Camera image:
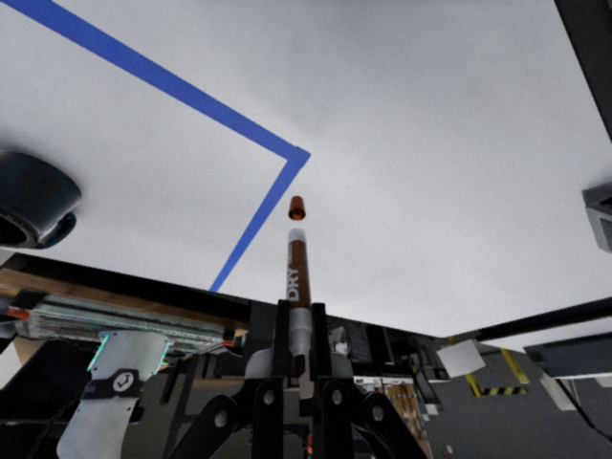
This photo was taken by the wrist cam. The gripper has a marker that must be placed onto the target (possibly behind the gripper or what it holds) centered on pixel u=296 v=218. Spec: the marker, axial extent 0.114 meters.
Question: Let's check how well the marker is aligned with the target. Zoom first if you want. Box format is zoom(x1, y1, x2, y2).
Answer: zoom(240, 180, 340, 280)
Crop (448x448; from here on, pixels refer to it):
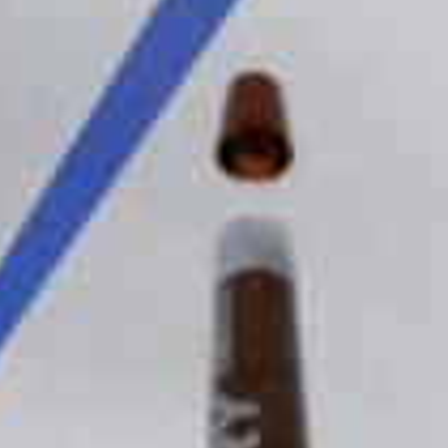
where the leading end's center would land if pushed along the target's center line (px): (254, 170)
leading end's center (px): (254, 248)
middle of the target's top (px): (254, 170)
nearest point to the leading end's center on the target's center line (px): (253, 248)
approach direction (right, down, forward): [-0.03, -0.74, 0.67]
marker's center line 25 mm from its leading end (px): (256, 329)
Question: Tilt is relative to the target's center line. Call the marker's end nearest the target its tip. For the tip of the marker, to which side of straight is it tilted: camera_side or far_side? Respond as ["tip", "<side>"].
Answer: ["tip", "far_side"]
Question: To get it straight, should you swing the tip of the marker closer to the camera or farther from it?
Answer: closer
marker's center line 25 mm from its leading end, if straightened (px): (253, 344)
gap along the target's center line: 24.1 mm
